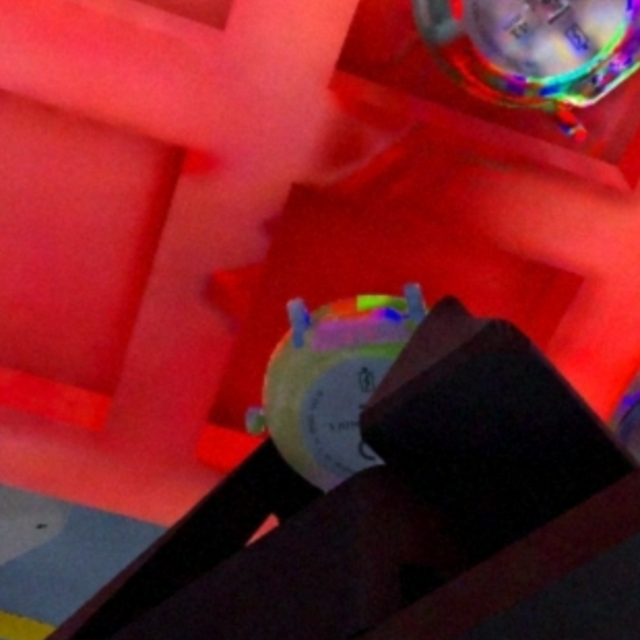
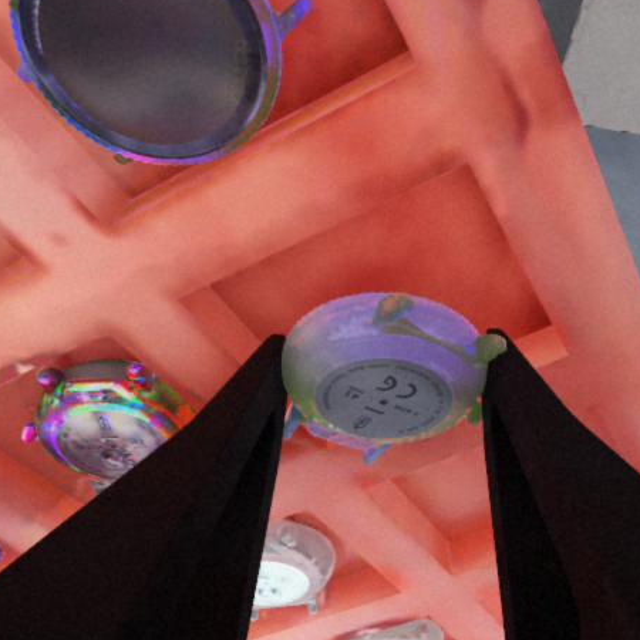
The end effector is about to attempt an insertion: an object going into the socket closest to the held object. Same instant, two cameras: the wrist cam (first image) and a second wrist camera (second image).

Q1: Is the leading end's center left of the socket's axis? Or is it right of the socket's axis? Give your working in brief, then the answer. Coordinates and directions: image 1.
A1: Leading end at [376, 392], socket at [379, 370]
Gap along the axis ≈ 7.5 mm
Pushed straight in, it lands at [375, 368]
Its miss has a component of 4.0 px left
Scale that way ≈ 5.0 px/mm
Offset = 4.0 / 5.0 = 0.8 mm
Final answer: Left
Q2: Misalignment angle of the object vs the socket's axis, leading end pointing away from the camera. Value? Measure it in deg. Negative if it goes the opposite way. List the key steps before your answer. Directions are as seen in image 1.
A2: If it were straight, the object would be seen about 37° from end-on
It's seen about 30° from end-on
Its back end leans 37 - 30 = 7° closer to the camera, so its leading end points farther from the camera
Final answer: 7
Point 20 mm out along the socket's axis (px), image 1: [382, 436]
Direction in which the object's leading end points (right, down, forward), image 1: [0.04, -0.37, 0.93]
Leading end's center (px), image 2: [385, 356]
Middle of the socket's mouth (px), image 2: [384, 329]
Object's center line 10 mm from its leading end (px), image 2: [384, 396]
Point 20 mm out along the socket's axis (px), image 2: [384, 399]
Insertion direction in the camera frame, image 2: [-0.05, -0.54, 0.84]
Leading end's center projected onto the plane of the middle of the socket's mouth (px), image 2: [385, 332]
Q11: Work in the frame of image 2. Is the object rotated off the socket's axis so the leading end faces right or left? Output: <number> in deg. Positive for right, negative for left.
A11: 2
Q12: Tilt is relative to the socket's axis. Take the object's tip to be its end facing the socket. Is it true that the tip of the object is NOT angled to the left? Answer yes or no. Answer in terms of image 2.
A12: yes
